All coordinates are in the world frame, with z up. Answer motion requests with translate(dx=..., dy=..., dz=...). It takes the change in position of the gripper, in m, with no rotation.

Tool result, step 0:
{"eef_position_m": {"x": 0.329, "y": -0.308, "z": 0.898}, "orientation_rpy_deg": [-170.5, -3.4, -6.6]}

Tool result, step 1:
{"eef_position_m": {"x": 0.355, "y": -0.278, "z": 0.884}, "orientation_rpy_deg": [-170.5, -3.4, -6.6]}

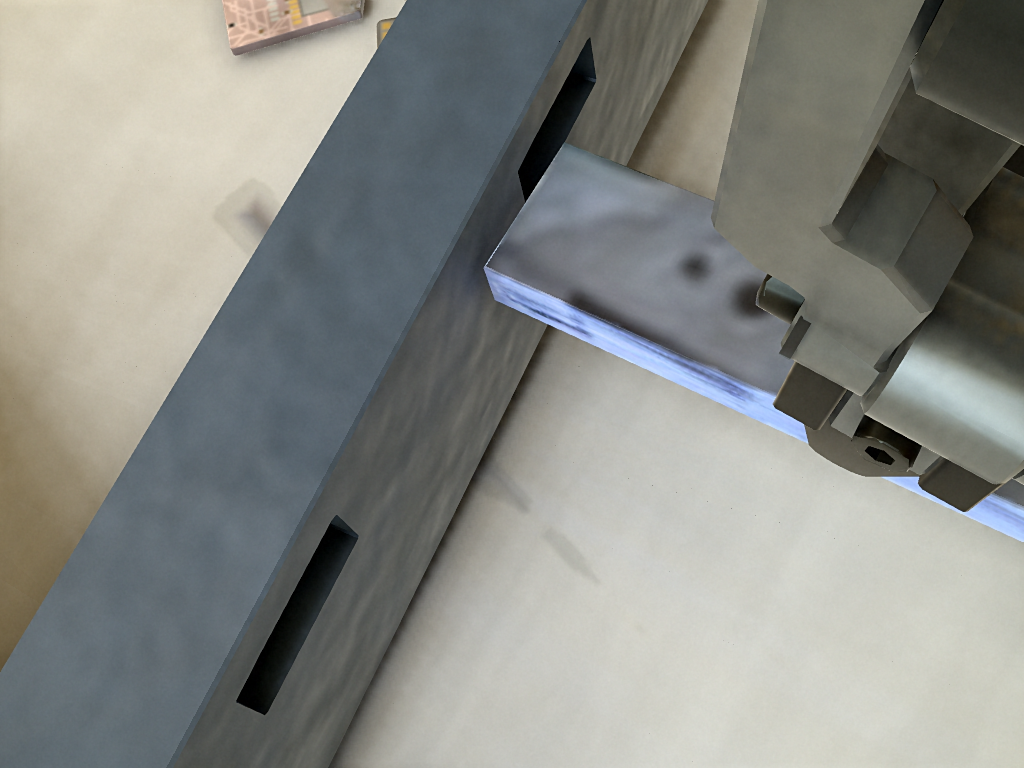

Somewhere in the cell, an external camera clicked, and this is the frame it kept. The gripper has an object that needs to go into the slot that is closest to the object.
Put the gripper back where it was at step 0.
translate(dx=-0.026, dy=-0.030, dz=0.014)
